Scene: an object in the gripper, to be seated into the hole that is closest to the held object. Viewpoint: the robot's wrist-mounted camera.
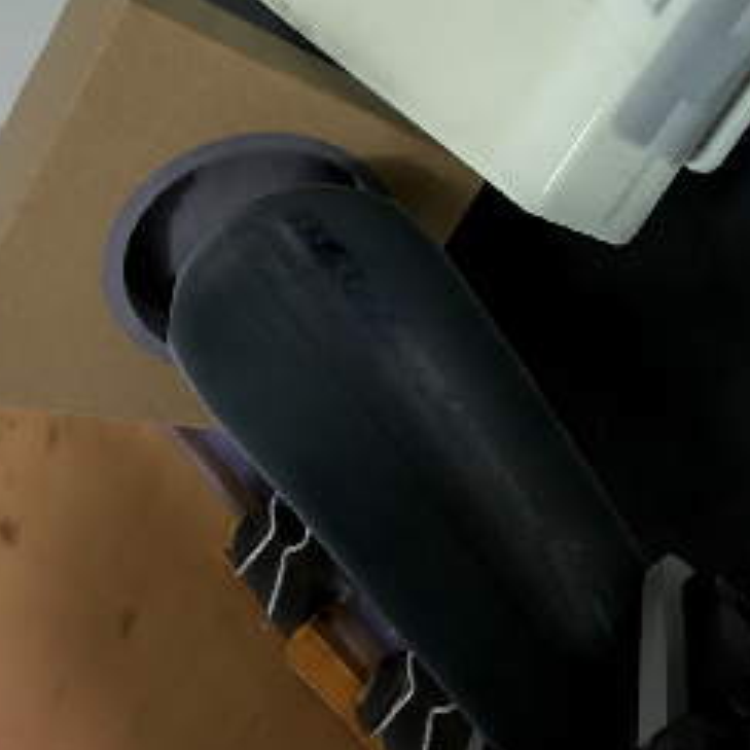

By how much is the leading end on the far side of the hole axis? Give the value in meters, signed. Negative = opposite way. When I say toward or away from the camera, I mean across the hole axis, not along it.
-0.0081

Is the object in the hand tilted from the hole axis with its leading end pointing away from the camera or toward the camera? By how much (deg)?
toward, 22°

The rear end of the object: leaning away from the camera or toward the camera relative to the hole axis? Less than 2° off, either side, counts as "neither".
away

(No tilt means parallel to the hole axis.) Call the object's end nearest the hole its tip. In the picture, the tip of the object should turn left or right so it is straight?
right

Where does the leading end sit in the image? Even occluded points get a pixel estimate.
(276, 255)

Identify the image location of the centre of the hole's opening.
(265, 261)

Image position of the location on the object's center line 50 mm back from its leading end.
(418, 444)

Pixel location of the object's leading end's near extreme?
(249, 197)

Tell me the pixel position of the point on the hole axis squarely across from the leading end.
(281, 289)

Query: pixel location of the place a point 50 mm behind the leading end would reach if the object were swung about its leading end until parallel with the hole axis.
(368, 410)
